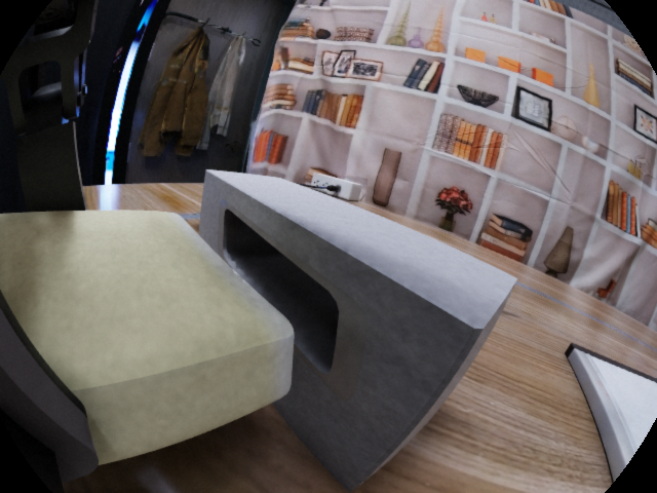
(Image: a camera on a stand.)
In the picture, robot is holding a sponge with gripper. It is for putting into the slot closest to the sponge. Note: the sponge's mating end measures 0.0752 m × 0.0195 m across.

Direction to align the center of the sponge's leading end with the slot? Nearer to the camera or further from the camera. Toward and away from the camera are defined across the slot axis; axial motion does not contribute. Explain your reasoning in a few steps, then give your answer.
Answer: Leading end at [218, 277], slot at [259, 269]
Gap along the axis ≈ 14.7 mm
Pushed straight in, it lands at [263, 273]
Its miss has a component of 4.2 px nearer to the camera
Scale that way ≈ 1.42 px/mm
Offset = 4.2 / 1.42 = 3.0 mm
Answer: Further
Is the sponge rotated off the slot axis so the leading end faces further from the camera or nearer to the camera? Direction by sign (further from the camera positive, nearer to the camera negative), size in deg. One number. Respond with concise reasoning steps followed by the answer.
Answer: If it were straight, the sponge would be seen about 73° from end-on
It's seen about 65° from end-on
Its rear end leans 73 - 65 = 8° nearer to the camera, so its leading end points further from the camera
Answer: 8
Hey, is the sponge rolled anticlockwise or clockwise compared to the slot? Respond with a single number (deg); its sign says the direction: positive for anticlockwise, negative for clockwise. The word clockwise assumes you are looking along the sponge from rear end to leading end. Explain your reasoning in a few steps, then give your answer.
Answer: Across its leading end, its midline runs from [215, 301] to [221, 251]
Matched to the slot, that would run from [215, 301] to [222, 251]
So it's rolled about 0°
Answer: 0
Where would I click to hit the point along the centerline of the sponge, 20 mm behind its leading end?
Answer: [149, 283]
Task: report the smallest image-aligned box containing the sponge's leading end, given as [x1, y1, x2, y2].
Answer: [182, 217, 299, 383]
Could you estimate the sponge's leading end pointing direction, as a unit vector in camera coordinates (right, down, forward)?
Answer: [0.64, -0.02, 0.77]
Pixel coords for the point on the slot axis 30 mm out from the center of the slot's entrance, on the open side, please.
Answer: [164, 277]
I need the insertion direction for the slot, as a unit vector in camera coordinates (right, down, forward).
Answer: [0.74, -0.03, 0.67]
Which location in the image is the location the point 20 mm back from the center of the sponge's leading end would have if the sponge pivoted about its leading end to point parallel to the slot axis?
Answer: [148, 283]
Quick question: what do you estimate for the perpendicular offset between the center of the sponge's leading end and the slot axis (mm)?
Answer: 3.2
